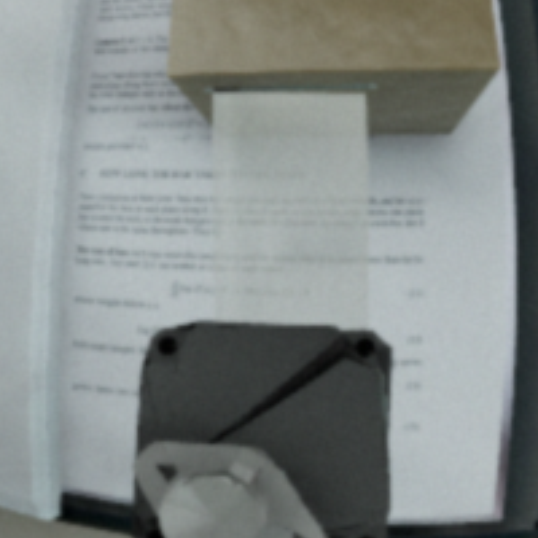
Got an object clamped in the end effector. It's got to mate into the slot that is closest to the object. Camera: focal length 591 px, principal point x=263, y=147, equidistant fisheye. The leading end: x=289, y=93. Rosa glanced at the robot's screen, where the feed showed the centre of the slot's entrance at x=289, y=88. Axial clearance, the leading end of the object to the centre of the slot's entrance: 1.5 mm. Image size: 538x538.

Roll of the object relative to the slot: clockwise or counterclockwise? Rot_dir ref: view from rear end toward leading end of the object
clockwise

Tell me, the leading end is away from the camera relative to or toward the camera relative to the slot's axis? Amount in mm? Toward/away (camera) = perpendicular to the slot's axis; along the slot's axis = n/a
Hard to tell from this view: somewhere between 3 mm toward and 8 mm away. A closer look or another angle would help.

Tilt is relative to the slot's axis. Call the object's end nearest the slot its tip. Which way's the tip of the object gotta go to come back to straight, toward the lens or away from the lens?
Away

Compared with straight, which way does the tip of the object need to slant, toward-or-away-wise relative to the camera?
Away from the camera
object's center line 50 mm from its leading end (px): x=292, y=273
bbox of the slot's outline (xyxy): [210, 84, 369, 92]
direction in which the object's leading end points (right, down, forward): [-0.01, -1.00, 0.07]
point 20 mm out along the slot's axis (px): x=289, y=158
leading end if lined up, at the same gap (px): x=289, y=93
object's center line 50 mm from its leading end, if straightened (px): x=288, y=275
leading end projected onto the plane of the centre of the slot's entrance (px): x=289, y=88
